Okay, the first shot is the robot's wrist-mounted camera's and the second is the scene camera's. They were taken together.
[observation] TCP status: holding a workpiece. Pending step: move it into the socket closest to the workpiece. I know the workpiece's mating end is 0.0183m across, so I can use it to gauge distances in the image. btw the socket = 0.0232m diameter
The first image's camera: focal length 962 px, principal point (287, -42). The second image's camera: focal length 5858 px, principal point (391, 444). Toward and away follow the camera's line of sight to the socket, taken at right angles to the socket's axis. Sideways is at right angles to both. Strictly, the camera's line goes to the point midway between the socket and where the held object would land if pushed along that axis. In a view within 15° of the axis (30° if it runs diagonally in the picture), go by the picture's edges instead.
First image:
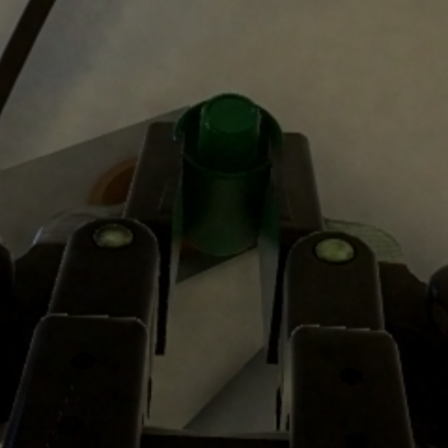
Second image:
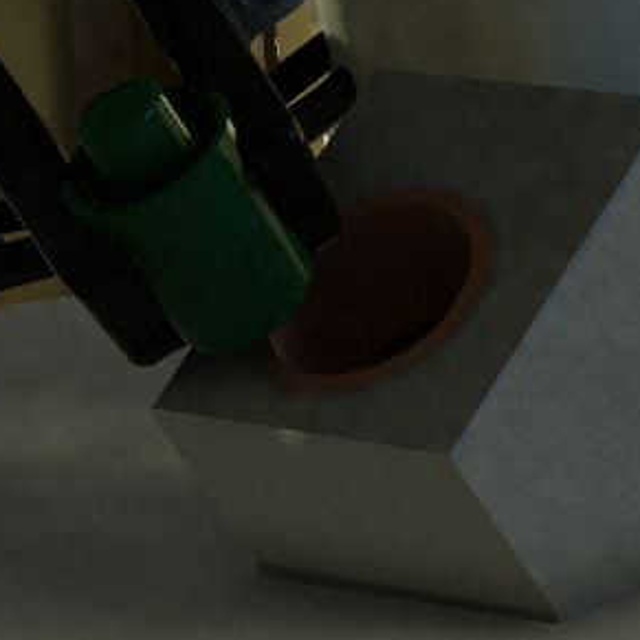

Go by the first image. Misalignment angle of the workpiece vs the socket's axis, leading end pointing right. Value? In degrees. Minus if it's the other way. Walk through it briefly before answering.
Leading end at (220, 220)
20 mm back along its center line: (228, 144)
If it were straight, that would be at (229, 137)
The difference has a component of 0.7 px left
At about 5.84 px/mm, that's 0.7 / 5.84 = 0.1 mm
Its rear end leans asin(0.1 / 20) = 0° that way
=> 0

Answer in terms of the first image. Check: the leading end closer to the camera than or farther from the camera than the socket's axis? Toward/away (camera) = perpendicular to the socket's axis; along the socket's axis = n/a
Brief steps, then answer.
The first image: leading end at (220, 220), socket at (162, 203)
The second image: leading end at (247, 299), socket at (369, 288)
Let g be the gap along the axis, d the offset away from the first image's camera, and s the offset to the right in the first image
s ≈ 10.9 mm
In the first image it looks -2.8 mm out along the axis: 0.7 g + 0.71 d - 0.03 s = -2.8
In the second image it looks 6.1 mm out along the axis: 0.79 g - 0.61 d - 0.01 s = 6.1
Solving: g = 2.9 mm, d = -6.4 mm
=> closer

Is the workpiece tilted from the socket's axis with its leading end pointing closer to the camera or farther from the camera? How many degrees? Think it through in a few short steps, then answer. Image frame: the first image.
If it were straight, the workpiece would be seen about 44° from end-on
It's seen about 39° from end-on
Its rear end leans 44 - 39 = 5° closer to the camera, so its leading end points farther from the camera
=> 5° farther

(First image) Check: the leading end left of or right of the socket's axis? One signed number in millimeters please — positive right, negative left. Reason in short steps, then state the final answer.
Leading end at (220, 220), socket at (162, 203)
Gap along the axis ≈ 3.0 mm
Pushed straight in, it lands at (219, 232)
Its miss has a component of 58.8 px right
Scale that way ≈ 5.38 px/mm
Offset = 58.8 / 5.38 = 10.9 mm
=> 10.9
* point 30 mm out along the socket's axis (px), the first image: (169, 78)
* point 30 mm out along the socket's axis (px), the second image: (235, 90)
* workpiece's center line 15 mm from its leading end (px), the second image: (177, 197)
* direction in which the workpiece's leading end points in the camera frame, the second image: [0.46, 0.68, 0.57]
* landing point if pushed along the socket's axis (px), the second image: (260, 318)
